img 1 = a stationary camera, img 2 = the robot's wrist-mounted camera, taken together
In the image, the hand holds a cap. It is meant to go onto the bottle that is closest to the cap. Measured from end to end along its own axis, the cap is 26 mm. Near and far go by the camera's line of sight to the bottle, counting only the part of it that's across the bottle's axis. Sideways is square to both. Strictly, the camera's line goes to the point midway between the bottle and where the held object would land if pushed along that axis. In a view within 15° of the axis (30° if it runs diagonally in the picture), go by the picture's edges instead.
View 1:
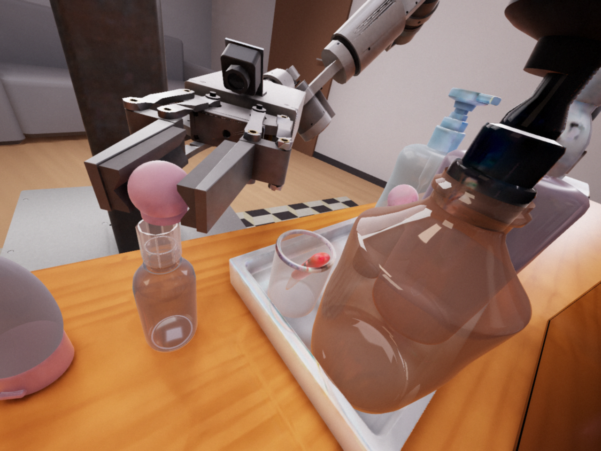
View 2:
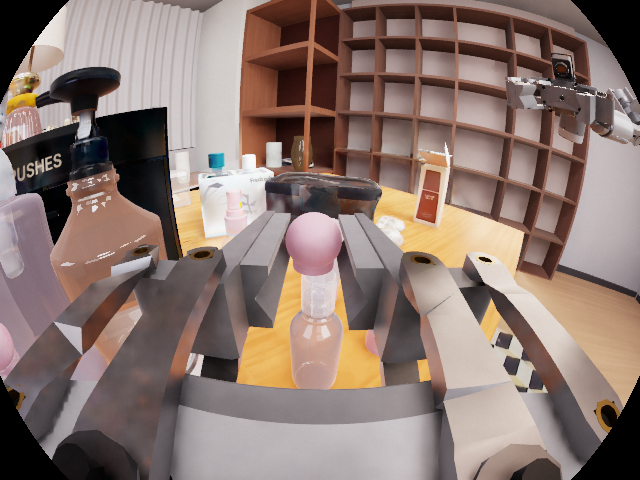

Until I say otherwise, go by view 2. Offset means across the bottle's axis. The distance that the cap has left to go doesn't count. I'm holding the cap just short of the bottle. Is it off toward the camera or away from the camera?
It's off toward the camera.
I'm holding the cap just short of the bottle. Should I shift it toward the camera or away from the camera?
I should shift it away from the camera.
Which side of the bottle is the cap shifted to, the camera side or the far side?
The camera side, 1.7 mm.
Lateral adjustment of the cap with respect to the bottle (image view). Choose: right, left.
Right
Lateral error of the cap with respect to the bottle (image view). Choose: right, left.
Left
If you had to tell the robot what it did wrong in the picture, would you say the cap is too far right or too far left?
I'd say it's too far left.
